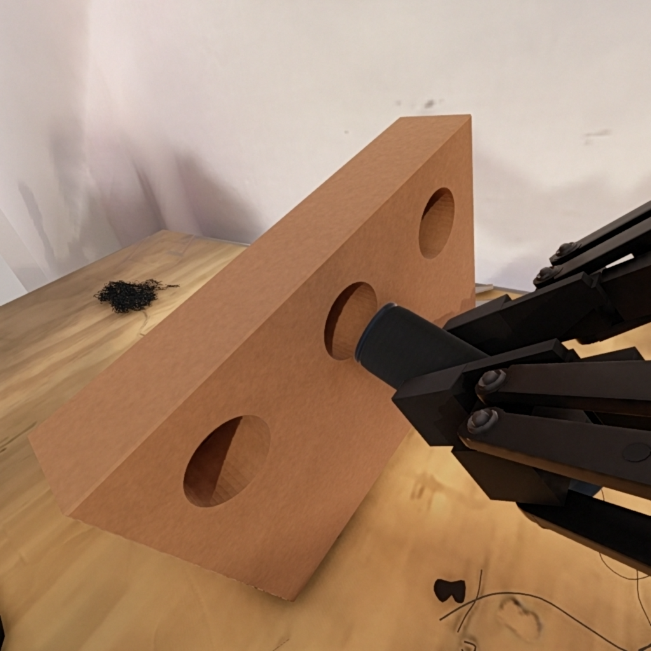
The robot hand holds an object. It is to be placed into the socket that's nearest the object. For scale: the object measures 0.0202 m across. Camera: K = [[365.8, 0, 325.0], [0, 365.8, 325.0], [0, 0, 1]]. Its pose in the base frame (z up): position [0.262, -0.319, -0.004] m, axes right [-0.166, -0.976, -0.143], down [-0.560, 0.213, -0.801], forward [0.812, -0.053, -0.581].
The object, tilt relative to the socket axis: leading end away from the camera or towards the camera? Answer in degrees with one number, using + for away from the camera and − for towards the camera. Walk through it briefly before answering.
If it were straight, the object would be seen about 60° from end-on
It's seen about 76° from end-on
Its back end leans 76 - 60 = 16° away from the camera, so its leading end points towards the camera
So: -16
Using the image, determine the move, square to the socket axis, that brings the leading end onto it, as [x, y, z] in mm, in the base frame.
[-1.2, 1.6, 2.4]
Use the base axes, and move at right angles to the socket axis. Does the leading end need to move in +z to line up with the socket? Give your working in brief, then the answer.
Move down in the image ≈ -0.3 mm, along [-0.43, 0.56, -0.71]
Move away from the camera ≈ -3.2 mm, along [0.43, -0.56, -0.70]
z: -0.3 × -0.71 + -3.2 × -0.7 = 2.5 mm
So: Yes
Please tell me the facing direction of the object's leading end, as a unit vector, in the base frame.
[0.70, 0.64, 0.31]
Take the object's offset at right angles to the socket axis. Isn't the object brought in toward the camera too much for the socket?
No
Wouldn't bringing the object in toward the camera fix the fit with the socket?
Yes
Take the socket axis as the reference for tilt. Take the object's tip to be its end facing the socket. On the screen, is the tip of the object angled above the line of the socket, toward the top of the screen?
Yes
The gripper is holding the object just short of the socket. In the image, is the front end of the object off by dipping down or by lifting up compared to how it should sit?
up
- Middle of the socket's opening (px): x=352, y=321
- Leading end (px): x=373, y=331
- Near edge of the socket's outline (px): x=328, y=312
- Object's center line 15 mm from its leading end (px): x=420, y=360
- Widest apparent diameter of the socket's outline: 83 px
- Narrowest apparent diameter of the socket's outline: 46 px
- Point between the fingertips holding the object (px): x=439, y=378
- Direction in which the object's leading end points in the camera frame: [-0.79, -0.51, 0.35]
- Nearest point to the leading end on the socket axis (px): x=368, y=328
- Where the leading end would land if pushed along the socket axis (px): x=357, y=325
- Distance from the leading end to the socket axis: 3.2 mm
